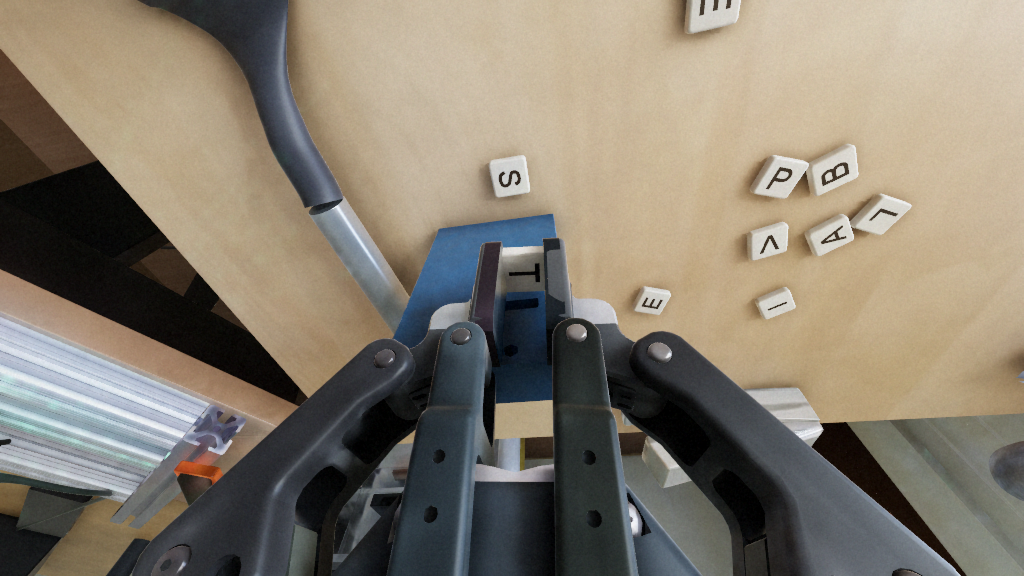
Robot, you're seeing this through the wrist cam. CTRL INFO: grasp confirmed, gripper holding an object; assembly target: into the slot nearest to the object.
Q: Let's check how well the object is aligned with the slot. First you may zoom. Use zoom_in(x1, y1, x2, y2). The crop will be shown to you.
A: zoom_in(470, 210, 620, 360)
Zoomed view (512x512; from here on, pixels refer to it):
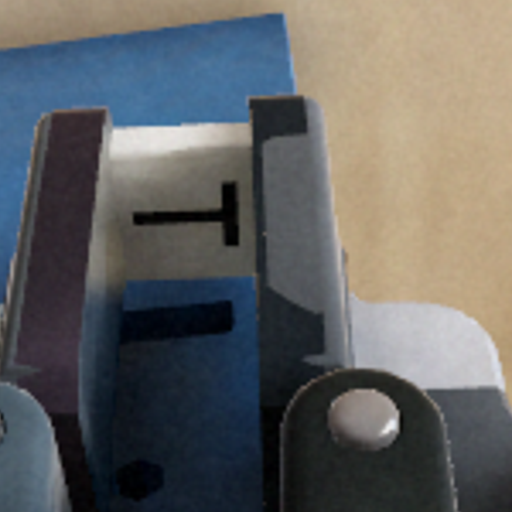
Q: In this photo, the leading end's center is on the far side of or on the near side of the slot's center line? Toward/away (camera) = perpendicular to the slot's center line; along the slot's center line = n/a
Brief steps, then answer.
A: Leading end at x=190, y=269, slot at x=145, y=325
Gap along the axis ≈ 4.5 mm
Pushed straight in, it lands at x=195, y=299
Its miss has a component of 15.3 px to the far side
Scale that way ≈ 5.5 px/mm
Offset = 15.3 / 5.5 = 2.8 mm
So: far side
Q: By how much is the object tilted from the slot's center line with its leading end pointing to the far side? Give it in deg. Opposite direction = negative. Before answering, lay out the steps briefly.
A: If it were straight, the object would be seen about 52° from end-on
It's seen about 47° from end-on
Its tail end leans 52 - 47 = 5° to the near side, so its leading end points to the far side
So: 5
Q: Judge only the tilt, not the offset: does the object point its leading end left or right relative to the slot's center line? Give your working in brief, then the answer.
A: Leading end at x=190, y=269
10 mm back along its center line: x=185, y=202
If it were straight, that would be at x=177, y=198
The difference has a component of 6.2 px right
At about 9.22 px/mm, that's 6.2 / 9.22 = 0.7 mm
Its tail end leans asin(0.7 / 10) = 4° that way, so its leading end points left
So: left
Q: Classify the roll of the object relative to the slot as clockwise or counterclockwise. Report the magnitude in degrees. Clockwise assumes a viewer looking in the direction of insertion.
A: clockwise, 1°
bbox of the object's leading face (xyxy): [107, 254, 273, 285]
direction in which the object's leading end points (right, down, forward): [0.08, 0.73, 0.68]
